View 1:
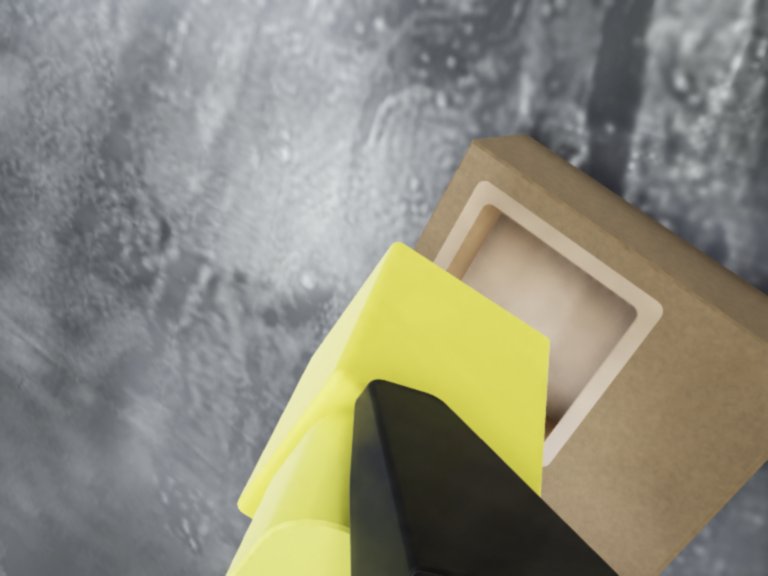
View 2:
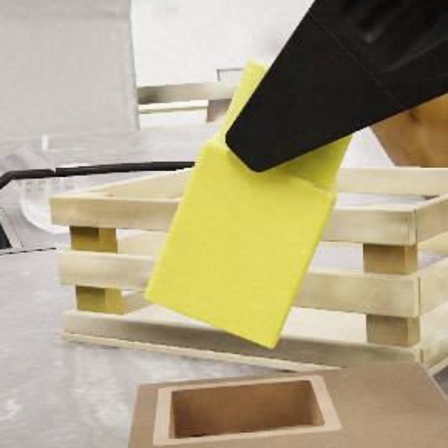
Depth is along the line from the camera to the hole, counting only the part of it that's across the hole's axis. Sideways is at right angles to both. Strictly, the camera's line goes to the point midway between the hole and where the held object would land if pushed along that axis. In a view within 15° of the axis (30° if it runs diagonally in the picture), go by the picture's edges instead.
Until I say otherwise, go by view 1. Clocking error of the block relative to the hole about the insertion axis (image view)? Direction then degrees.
CW 7 deg
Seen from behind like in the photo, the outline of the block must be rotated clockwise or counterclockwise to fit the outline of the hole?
counterclockwise
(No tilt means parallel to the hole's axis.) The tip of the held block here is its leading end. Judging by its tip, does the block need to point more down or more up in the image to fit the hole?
down
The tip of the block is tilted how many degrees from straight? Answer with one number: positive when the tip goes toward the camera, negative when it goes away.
-7°
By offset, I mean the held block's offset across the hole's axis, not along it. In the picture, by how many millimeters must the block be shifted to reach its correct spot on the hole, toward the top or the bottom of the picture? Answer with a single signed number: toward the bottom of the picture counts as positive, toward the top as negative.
+3.9 mm
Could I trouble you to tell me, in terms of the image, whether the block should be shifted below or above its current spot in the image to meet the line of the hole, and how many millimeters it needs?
Below, 3.9 mm
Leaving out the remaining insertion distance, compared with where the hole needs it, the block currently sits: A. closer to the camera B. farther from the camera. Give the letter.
B
